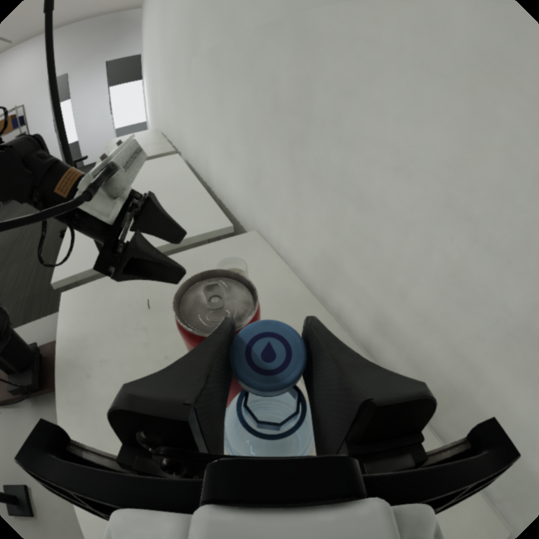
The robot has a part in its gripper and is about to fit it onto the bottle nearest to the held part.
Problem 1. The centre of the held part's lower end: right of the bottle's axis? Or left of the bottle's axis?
Left
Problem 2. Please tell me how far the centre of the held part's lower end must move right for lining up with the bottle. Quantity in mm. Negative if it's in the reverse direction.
3.3
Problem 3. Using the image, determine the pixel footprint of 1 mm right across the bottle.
2.4
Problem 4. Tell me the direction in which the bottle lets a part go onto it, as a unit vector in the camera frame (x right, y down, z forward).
[-0.03, 0.74, 0.67]
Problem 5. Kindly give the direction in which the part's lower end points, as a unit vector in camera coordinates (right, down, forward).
[-0.03, 0.60, 0.80]
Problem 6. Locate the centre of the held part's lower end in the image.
[267, 362]
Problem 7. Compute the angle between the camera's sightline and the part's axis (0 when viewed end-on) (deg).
16°
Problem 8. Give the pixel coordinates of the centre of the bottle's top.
[272, 399]
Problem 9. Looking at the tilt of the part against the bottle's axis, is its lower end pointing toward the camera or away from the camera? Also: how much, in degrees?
Away, 11°
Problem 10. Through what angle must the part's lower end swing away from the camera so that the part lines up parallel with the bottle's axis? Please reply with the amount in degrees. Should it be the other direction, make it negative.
-11
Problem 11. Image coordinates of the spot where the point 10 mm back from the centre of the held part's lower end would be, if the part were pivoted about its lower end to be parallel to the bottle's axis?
[268, 351]
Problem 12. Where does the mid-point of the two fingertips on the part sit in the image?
[268, 338]
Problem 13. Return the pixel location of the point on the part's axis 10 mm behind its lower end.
[268, 355]
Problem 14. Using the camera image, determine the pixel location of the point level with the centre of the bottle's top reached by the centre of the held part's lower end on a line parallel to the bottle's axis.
[267, 368]
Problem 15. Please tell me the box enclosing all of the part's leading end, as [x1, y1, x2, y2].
[231, 330, 303, 397]
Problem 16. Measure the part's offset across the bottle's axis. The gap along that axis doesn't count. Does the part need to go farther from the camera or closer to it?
Closer to the camera, by 14.8 mm.
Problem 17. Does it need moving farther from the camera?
No.
